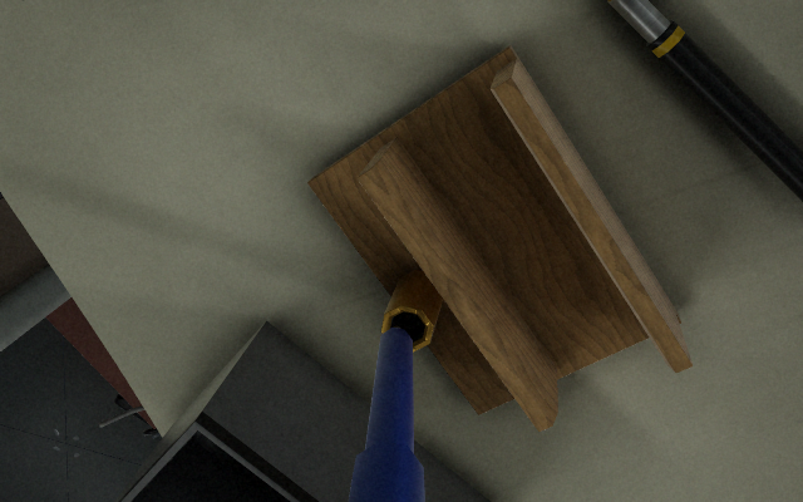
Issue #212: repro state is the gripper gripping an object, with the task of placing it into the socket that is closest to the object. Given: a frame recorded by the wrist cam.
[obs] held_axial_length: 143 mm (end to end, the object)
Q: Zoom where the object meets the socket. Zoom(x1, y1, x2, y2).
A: zoom(310, 250, 440, 380)
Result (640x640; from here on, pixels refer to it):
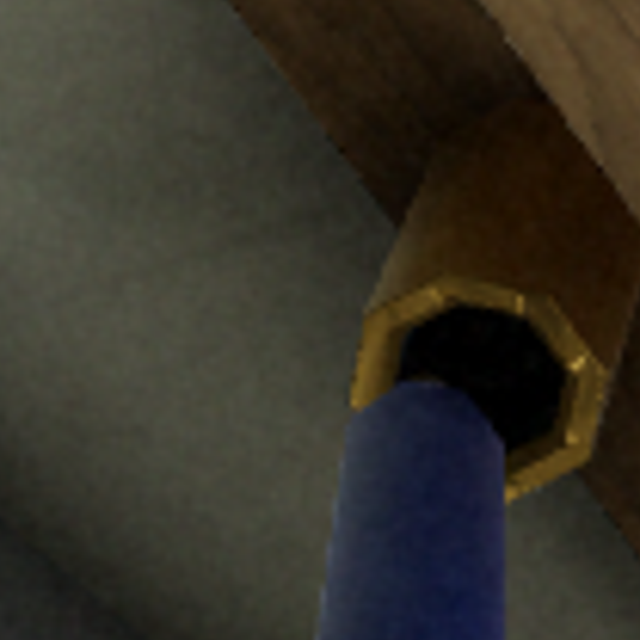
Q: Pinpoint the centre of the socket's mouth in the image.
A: (476, 389)
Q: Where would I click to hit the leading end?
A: (425, 393)
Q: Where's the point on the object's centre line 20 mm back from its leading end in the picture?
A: (419, 486)
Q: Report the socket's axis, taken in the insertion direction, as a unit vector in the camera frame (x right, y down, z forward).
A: [0.18, -0.40, 0.90]
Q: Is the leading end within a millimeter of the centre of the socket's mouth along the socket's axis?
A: Yes
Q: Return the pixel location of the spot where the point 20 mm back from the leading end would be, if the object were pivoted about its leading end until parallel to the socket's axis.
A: (364, 553)
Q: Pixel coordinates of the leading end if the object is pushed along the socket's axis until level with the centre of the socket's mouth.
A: (427, 388)
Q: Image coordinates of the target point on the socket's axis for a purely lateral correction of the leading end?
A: (474, 394)
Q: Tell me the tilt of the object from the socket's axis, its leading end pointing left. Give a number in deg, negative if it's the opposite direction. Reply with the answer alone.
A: 5
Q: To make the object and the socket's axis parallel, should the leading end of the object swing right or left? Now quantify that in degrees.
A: 5° right
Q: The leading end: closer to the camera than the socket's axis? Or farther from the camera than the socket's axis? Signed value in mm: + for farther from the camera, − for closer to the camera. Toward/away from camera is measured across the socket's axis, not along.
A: 1.2
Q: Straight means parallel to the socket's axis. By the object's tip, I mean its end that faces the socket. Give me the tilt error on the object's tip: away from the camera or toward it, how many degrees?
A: Away from the camera, 16°
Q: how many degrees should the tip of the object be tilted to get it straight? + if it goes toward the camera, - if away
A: +16°
